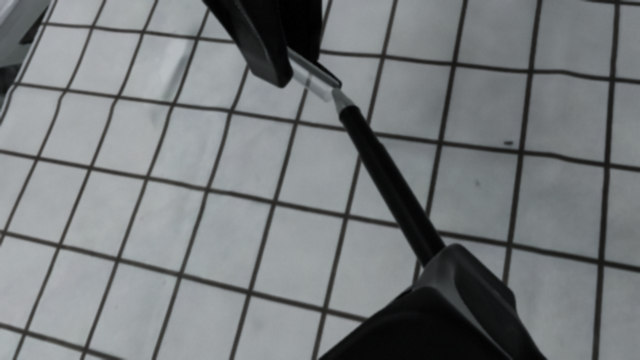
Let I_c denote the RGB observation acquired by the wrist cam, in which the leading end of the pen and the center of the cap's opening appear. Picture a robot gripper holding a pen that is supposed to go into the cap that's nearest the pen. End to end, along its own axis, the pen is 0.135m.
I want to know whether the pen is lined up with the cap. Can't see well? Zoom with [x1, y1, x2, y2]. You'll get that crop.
[300, 50, 410, 160]
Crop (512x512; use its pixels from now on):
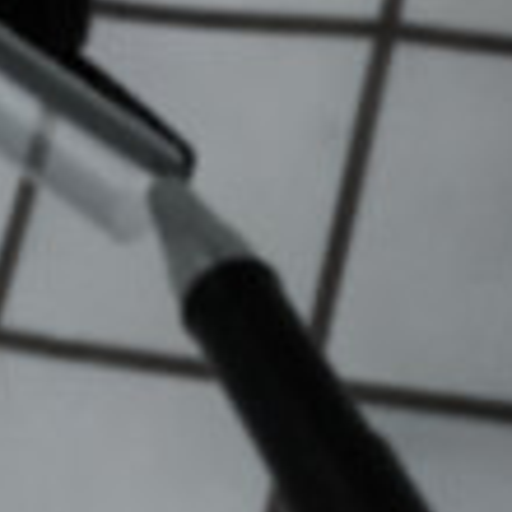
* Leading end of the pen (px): [164, 190]
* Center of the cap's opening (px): [148, 197]
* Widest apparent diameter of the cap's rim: 104 px
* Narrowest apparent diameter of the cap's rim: 47 px
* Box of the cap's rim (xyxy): [112, 152, 182, 241]
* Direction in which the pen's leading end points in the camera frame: [-0.32, -0.69, 0.64]
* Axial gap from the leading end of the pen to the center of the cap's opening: 4.0 mm
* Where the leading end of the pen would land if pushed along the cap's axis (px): [130, 166]
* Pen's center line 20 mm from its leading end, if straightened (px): [345, 318]
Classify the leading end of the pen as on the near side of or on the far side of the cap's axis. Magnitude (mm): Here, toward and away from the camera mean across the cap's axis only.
6.0 mm to the near side
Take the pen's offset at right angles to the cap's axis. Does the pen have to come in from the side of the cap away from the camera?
No
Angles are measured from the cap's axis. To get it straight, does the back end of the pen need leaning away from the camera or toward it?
Away from the camera
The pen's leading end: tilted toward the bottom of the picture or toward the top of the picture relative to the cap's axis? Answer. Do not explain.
Up
